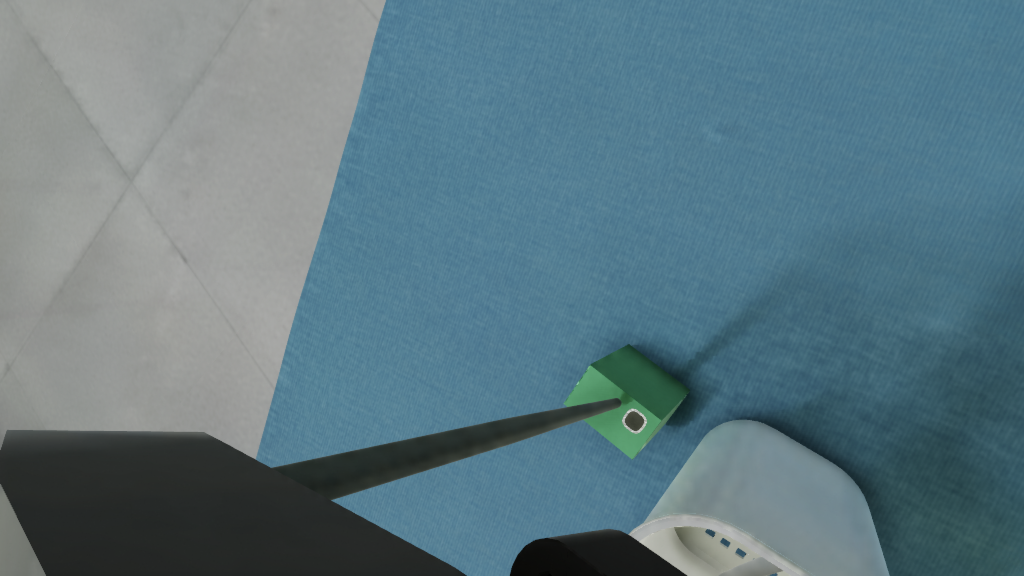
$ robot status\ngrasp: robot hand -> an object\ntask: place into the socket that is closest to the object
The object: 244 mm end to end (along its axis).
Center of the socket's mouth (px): (634, 421)
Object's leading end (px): (617, 402)
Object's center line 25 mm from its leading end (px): (591, 409)
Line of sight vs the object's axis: 20°
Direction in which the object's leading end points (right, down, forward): [0.47, 0.06, 0.88]
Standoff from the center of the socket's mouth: 4.8 mm
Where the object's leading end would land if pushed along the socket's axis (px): (621, 399)
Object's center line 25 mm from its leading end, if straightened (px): (594, 420)
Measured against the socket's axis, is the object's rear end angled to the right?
No
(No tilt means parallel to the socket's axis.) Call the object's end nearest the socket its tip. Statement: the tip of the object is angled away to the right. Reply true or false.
true
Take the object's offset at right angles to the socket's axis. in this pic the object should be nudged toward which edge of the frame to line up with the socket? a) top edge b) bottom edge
b
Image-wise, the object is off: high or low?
High
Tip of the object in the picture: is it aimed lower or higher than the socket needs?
lower
